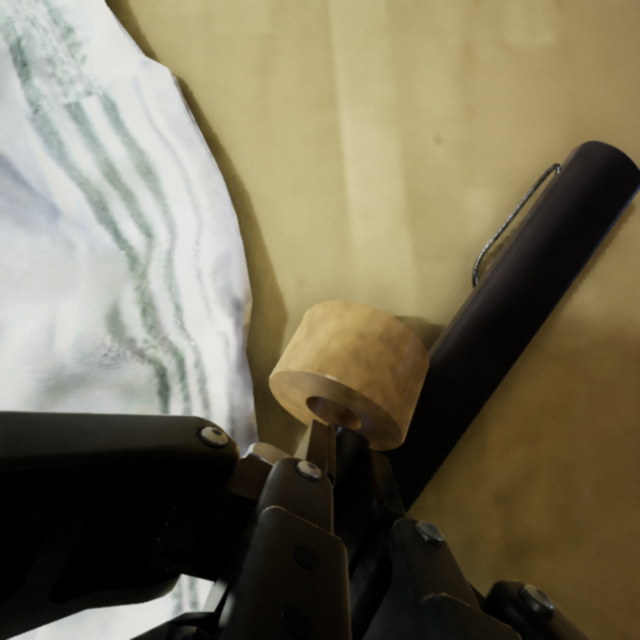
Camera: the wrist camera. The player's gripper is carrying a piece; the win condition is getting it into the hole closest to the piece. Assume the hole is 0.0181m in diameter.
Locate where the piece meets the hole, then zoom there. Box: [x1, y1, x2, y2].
[300, 340, 450, 490]
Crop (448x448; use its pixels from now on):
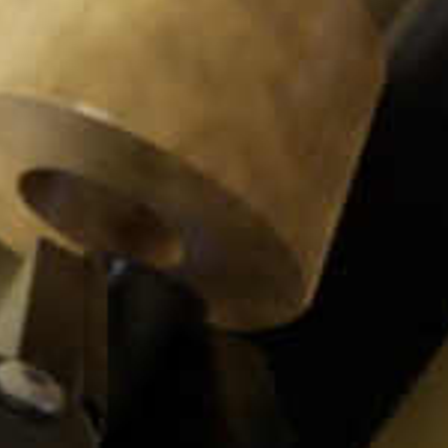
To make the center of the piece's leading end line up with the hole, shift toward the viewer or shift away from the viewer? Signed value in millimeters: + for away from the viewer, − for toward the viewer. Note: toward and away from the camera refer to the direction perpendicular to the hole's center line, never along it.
-2.7
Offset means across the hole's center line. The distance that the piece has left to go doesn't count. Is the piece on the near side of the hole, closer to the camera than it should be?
No
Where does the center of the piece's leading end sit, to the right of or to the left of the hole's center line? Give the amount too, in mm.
right, 7.0 mm
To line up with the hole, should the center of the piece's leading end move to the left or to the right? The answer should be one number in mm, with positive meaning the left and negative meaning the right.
7.0
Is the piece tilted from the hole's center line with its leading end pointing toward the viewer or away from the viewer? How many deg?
toward, 7°
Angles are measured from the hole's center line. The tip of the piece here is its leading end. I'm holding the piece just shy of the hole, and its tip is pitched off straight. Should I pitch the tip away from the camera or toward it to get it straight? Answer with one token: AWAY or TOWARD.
AWAY
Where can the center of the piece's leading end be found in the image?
(151, 274)
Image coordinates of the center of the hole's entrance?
(98, 219)
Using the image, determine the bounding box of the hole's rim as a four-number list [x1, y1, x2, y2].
[17, 168, 182, 267]
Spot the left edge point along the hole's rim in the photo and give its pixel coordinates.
(16, 181)
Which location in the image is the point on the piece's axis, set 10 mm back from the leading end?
(111, 369)
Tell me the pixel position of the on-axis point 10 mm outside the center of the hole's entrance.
(57, 309)
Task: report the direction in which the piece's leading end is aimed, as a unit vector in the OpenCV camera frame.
[0.41, -0.80, 0.43]
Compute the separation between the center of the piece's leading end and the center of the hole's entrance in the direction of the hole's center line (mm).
1.9 mm
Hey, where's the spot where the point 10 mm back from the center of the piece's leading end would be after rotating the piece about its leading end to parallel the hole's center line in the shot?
(112, 366)
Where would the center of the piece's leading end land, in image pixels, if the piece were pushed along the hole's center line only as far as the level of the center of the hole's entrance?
(157, 258)
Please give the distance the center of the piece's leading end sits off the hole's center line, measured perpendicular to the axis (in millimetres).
7.5 mm
